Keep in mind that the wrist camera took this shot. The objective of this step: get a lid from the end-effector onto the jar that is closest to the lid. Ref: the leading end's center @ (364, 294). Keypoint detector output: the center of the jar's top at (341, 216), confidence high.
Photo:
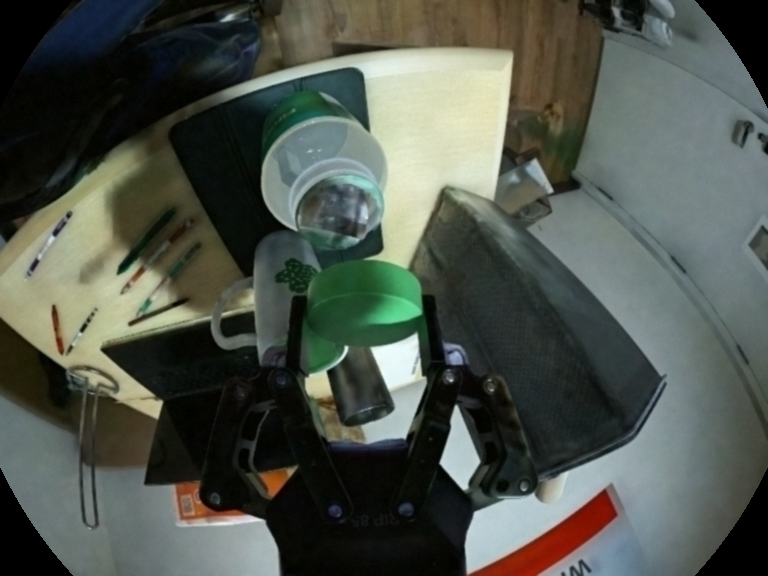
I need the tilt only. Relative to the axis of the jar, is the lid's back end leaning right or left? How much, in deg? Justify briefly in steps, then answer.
Leading end at (364, 294)
10 mm back along its center line: (364, 311)
If it were straight, that would be at (370, 309)
The difference has a component of 6.0 px left
At about 1.94 px/mm, that's 6.0 / 1.94 = 3.1 mm
Its back end leans asin(3.1 / 10) = 18° that way, so its leading end points right
Answer: 18° left

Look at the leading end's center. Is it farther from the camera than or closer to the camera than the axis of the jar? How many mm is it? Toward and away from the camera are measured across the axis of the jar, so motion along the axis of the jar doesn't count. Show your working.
Leading end at (364, 294), jar at (341, 216)
Gap along the axis ≈ 29.7 mm
Pushed straight on, it lands at (349, 258)
Its miss has a component of 42.1 px farther from the camera
Scale that way ≈ 1.33 px/mm
Offset = 42.1 / 1.33 = 31.7 mm
Answer: 31.7 mm farther

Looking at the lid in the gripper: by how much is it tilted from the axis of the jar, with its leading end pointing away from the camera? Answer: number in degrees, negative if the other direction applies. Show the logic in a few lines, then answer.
Leading end at (364, 294)
10 mm back along its center line: (364, 311)
If it were straight, that would be at (370, 309)
The difference has a component of 0.4 px farther from the camera
At about 1.08 px/mm, that's 0.4 / 1.08 = 0.4 mm
Its back end leans asin(0.4 / 10) = 2° that way, so its leading end points closer to the camera
Answer: -2

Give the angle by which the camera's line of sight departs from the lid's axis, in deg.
58
